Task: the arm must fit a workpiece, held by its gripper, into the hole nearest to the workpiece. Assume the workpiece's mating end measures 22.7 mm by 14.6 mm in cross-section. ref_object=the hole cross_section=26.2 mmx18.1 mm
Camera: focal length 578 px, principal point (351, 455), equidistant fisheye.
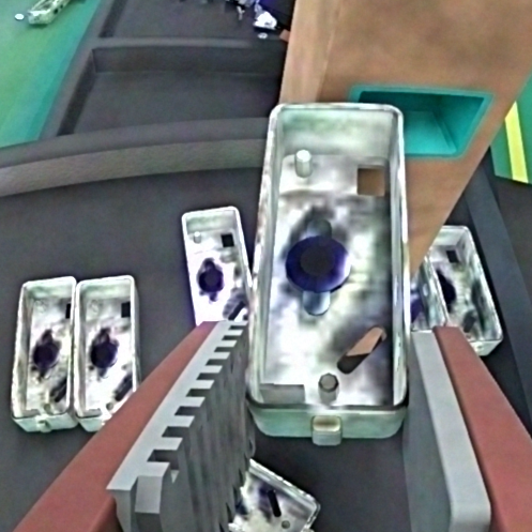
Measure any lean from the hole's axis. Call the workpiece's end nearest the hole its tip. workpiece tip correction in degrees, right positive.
-13.5

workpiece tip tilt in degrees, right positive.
13.5

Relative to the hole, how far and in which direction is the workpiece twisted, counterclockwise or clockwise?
It's twisted 10.3° counterclockwise.

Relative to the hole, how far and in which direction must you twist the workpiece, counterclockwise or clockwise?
Twist it 10.3° clockwise.

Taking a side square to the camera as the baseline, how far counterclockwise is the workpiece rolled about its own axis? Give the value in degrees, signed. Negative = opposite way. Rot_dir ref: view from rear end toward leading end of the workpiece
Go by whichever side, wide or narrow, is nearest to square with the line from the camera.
1.0

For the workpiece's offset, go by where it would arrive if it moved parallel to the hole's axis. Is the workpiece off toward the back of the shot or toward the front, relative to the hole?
Toward the front

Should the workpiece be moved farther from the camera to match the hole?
Yes

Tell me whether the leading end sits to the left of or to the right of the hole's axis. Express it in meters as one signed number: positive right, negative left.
-0.014

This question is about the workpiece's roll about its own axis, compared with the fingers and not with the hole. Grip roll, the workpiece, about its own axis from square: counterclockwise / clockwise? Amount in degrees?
clockwise, 1.2°

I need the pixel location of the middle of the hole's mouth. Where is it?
(412, 124)

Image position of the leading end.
(337, 125)

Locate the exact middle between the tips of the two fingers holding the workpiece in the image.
(328, 387)

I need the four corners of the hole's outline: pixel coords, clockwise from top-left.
(361, 91), (485, 97), (455, 154), (342, 154)

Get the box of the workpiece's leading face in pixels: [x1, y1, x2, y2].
[280, 98, 394, 152]

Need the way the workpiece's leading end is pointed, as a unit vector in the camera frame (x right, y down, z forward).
[0.01, -0.98, 0.21]

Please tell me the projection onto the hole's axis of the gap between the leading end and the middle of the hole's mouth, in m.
0.005 m

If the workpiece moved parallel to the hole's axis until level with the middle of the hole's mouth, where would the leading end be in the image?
(331, 108)
